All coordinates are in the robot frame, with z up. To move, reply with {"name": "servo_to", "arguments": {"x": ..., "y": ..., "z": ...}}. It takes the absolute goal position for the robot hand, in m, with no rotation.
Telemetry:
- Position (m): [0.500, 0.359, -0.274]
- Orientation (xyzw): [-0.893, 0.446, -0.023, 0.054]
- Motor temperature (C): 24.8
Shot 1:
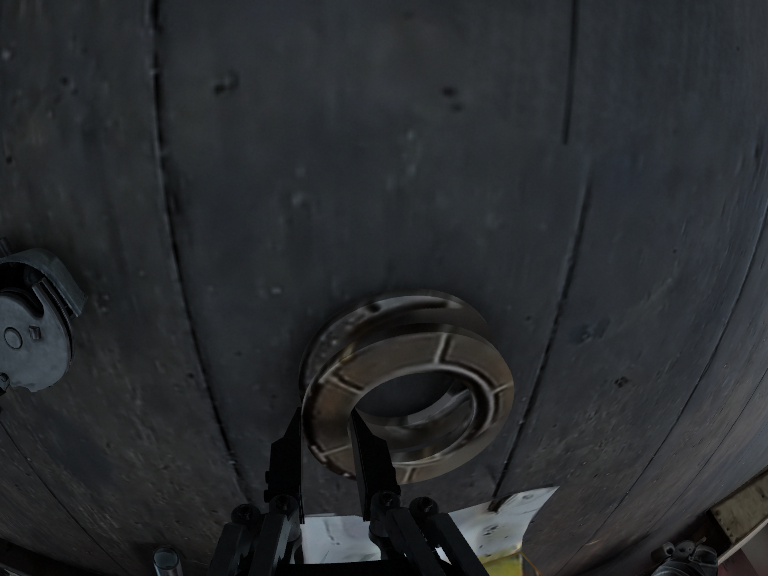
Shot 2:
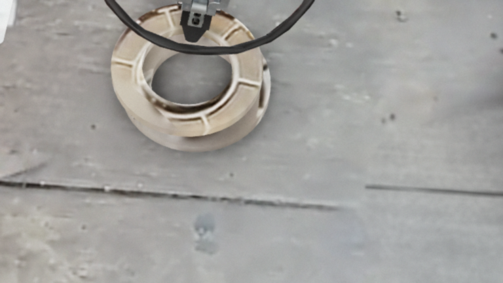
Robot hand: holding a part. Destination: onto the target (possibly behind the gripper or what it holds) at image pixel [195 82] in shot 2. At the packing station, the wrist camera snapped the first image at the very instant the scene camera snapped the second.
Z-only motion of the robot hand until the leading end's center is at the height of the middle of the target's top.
{"name": "servo_to", "arguments": {"x": 0.500, "y": 0.359, "z": -0.288}}
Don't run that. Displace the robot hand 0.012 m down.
{"name": "servo_to", "arguments": {"x": 0.500, "y": 0.359, "z": -0.286}}
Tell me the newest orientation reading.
[-0.893, 0.446, -0.023, 0.054]
